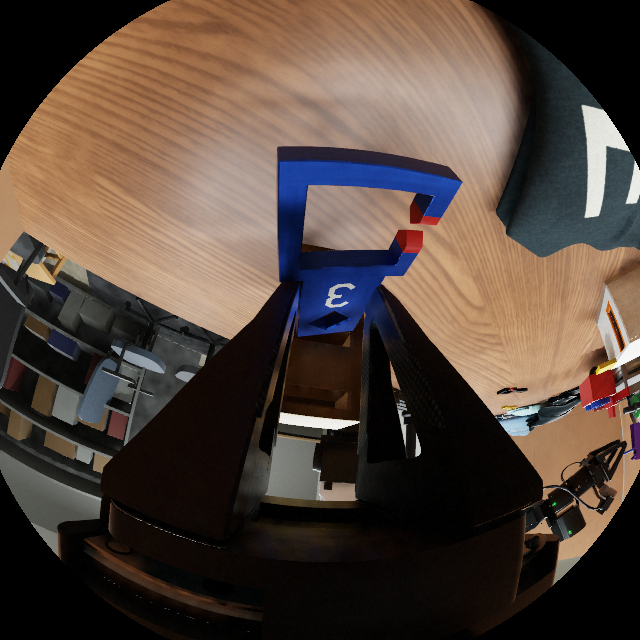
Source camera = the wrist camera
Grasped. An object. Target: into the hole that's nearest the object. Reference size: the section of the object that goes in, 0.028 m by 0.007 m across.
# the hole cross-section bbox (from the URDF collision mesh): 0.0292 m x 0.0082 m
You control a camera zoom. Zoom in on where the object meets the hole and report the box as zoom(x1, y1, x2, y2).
zoom(200, 70, 490, 360)
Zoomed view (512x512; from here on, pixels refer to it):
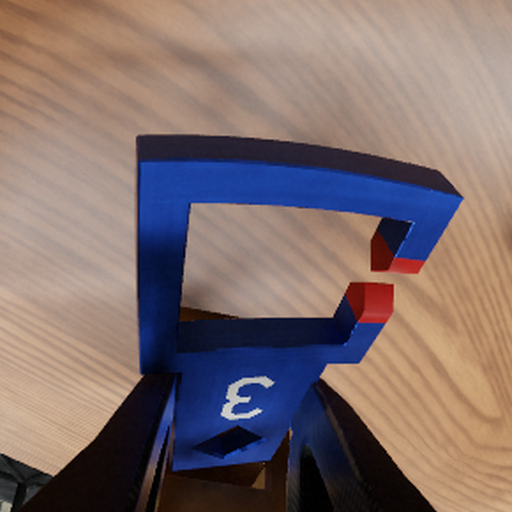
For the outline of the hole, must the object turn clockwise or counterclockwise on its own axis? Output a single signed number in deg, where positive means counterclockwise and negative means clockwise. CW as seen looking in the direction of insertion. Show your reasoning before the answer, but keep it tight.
Across its leading end, its midline runs from (169, 459) to (268, 449)
Matched to the hole, that would run from (169, 447) to (269, 461)
So it's rolled about 15° counterclockwise
=> -15
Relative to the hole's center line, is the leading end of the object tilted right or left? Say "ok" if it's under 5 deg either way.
ok
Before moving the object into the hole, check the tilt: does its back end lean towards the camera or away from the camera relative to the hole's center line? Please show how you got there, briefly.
If it were straight, the object would be seen about 30° from end-on
It's seen about 25° from end-on
Its back end leans 30 - 25 = 5° towards the camera, so its leading end points away from the camera
=> Towards
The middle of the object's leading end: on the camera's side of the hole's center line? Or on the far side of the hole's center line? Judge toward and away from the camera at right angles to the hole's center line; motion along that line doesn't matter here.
Far side
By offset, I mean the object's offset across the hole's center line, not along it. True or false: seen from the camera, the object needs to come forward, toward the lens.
True
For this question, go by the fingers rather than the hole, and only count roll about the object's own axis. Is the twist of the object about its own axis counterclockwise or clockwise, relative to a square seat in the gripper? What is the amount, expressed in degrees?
Counterclockwise, 15 deg
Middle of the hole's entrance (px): (214, 468)
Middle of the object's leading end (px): (220, 454)
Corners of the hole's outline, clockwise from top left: (164, 447), (265, 463), (264, 489), (160, 473)
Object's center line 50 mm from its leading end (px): (258, 339)
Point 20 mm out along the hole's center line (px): (228, 431)
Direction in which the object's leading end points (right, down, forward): [-0.12, 0.43, 0.89]
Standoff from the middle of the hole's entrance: 2.5 mm
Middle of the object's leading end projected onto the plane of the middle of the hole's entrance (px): (218, 458)
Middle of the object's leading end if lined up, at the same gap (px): (216, 464)
